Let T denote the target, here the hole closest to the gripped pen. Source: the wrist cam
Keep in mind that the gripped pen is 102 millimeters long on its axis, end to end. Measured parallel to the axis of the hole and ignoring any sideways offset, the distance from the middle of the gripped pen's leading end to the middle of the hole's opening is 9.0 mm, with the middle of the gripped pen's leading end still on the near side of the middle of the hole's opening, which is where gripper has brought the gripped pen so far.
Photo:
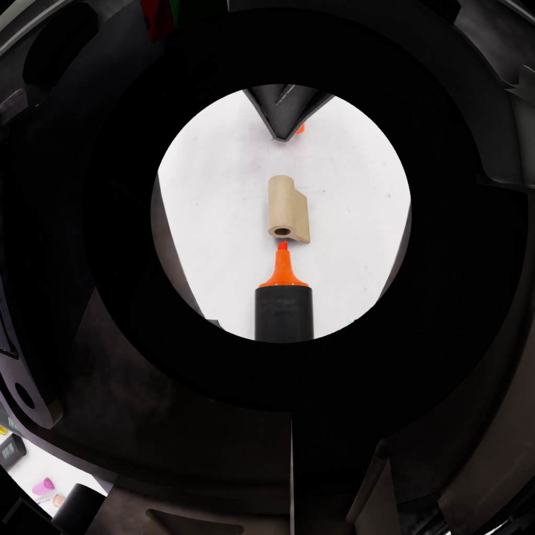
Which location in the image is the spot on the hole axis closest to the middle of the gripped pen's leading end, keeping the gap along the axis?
(282, 246)

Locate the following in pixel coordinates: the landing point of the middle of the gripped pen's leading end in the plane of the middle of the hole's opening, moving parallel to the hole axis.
(282, 226)

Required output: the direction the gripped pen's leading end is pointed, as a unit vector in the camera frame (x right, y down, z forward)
[0.01, -0.91, 0.42]

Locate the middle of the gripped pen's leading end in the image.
(282, 241)

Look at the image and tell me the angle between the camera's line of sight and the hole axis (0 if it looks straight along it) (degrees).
63

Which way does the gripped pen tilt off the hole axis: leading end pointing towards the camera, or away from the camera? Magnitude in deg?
6° away

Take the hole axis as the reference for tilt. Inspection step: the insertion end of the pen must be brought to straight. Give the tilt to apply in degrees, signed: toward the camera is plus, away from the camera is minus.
6°

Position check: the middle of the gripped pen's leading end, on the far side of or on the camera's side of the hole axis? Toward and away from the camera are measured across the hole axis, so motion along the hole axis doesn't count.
camera's side

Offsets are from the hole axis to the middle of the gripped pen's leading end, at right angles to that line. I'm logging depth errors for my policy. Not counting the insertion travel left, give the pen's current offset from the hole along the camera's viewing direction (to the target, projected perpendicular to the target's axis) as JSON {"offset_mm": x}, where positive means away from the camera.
{"offset_mm": -6.4}

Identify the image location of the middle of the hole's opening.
(282, 231)
